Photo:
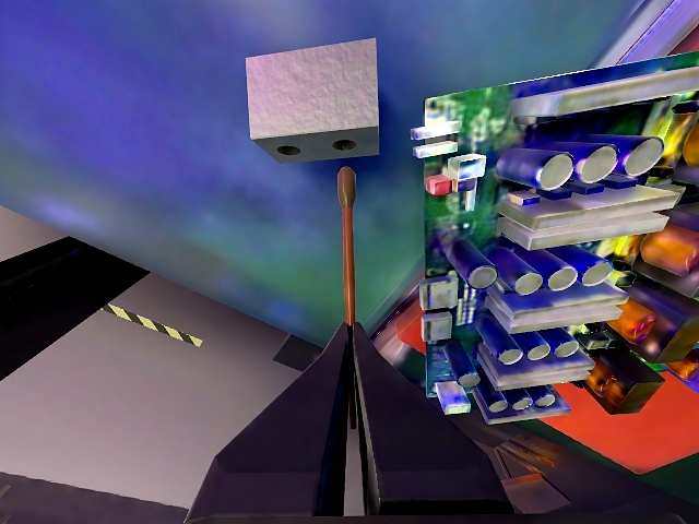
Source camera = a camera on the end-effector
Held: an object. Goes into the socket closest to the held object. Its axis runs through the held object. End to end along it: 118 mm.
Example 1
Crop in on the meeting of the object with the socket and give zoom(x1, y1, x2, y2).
zoom(280, 110, 430, 260)
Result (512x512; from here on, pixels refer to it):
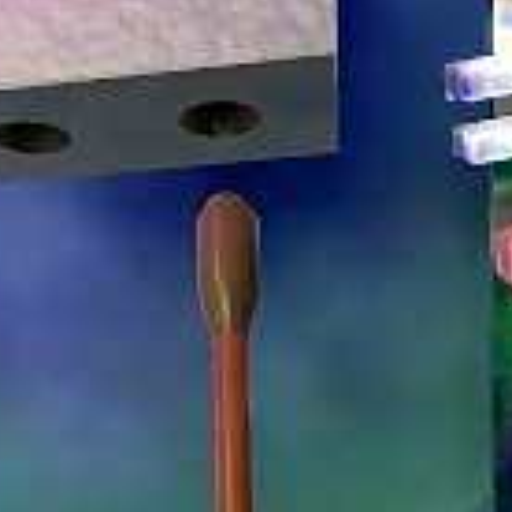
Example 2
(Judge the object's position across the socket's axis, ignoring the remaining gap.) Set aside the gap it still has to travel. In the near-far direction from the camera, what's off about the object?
It's too near the camera.
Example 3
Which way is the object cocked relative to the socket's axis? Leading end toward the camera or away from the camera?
away
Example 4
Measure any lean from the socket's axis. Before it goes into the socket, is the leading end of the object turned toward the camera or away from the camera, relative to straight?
away
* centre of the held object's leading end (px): [227, 201]
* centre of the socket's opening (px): [219, 119]
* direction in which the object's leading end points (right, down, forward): [-0.03, -0.99, 0.12]
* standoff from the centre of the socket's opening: 12.4 mm
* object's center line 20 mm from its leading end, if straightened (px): [233, 342]
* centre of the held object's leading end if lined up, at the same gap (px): [223, 206]
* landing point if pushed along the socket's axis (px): [223, 112]
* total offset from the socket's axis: 2.4 mm
